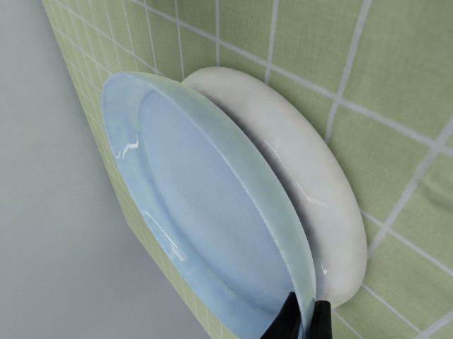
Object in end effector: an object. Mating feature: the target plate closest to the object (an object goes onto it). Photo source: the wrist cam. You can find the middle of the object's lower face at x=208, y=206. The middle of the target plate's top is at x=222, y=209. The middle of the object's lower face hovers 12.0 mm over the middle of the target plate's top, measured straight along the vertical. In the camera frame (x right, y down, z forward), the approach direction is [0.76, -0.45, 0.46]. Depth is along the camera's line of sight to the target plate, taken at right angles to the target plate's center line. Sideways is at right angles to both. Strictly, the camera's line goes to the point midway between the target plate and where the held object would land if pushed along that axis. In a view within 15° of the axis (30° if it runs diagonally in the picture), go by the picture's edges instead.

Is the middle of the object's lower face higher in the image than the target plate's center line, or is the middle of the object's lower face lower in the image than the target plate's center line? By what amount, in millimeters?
higher, 7.0 mm
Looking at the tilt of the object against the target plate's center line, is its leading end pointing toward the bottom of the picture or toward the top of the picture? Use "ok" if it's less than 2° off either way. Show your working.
Leading end at x=208, y=206
20 mm back along its center line: x=182, y=223
If it were straight, that would be at x=182, y=222
The difference has a component of 0.7 px toward the bottom of the picture
At about 1.65 px/mm, that's 0.7 / 1.65 = 0.4 mm
Its rear end leans asin(0.4 / 20) = 1° that way, so its leading end points toward the top of the picture
Final answer: ok
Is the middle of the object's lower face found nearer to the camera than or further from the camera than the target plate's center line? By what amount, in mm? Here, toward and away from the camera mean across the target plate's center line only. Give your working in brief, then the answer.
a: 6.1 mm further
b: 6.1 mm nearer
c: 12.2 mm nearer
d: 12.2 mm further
Leading end at x=208, y=206, target plate at x=222, y=209
Gap along the axis ≈ 12.0 mm
Pushed straight on, it lands at x=222, y=196
Its miss has a component of 7.3 px nearer to the camera
Scale that way ≈ 0.6 px/mm
Offset = 7.3 / 0.6 = 12.2 mm
Final answer: c
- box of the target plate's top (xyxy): [158, 96, 320, 312]
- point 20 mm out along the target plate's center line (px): x=198, y=224
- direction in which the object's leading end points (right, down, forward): [0.75, -0.46, 0.47]
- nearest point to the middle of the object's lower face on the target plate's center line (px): x=208, y=218
